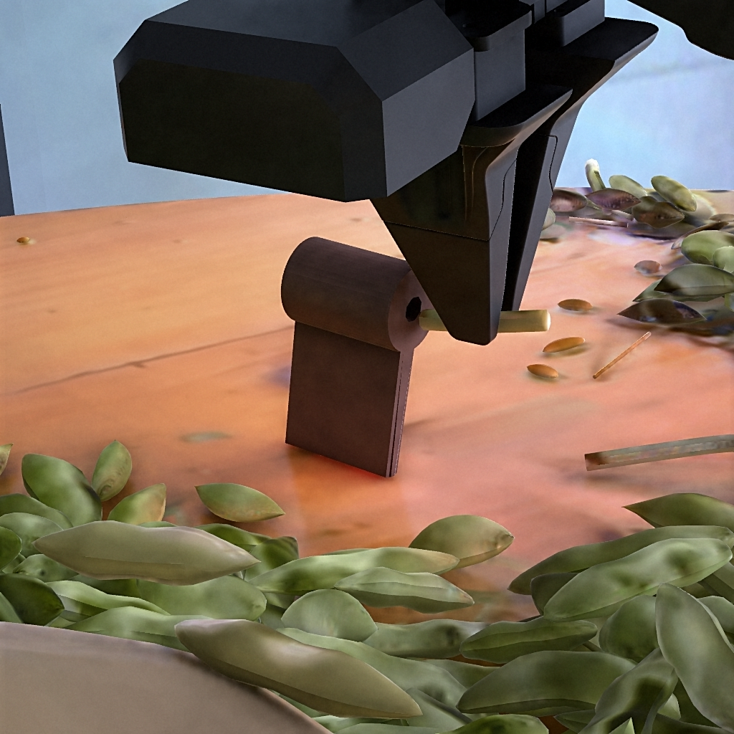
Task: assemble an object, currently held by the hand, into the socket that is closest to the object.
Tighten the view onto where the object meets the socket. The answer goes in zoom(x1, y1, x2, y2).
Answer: zoom(390, 260, 530, 400)
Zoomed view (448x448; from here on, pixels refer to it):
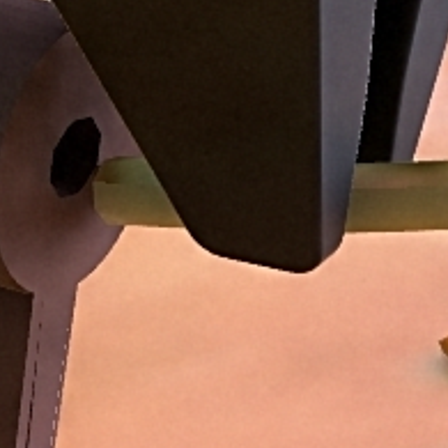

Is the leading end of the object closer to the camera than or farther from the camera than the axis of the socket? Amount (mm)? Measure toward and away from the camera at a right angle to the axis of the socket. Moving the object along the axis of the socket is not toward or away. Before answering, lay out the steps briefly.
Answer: Leading end at (110,190), socket at (75,157)
Gap along the axis ≈ 1.7 mm
Pushed straight in, it lands at (92,185)
Its miss has a component of 24.2 px farther from the camera
Scale that way ≈ 6.69 px/mm
Offset = 24.2 / 6.69 = 3.6 mm
So: Farther, 3.6 mm

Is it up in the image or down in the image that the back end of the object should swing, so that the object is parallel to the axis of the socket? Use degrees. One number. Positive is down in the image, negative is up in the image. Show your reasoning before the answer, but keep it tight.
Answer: Leading end at (110,190)
20 mm back along its center line: (332,192)
If it were straight, that would be at (329,253)
The difference has a component of 59.3 px up in the image
At about 13.27 px/mm, that's 59.3 / 13.27 = 4.5 mm
Its back end leans asin(4.5 / 20) = 13° that way, so its leading end points down in the image
So: 13

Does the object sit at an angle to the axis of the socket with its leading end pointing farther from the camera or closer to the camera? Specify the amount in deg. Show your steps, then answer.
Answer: If it were straight, the object would be seen about 59° from end-on
It's seen about 56° from end-on
Its back end leans 59 - 56 = 3° closer to the camera, so its leading end points farther from the camera
So: Farther, 3°

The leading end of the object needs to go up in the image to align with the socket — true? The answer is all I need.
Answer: Yes

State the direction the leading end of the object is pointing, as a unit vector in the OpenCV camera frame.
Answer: [-0.82, -0.02, 0.58]

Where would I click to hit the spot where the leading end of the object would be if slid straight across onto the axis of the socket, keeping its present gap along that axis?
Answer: (93,162)
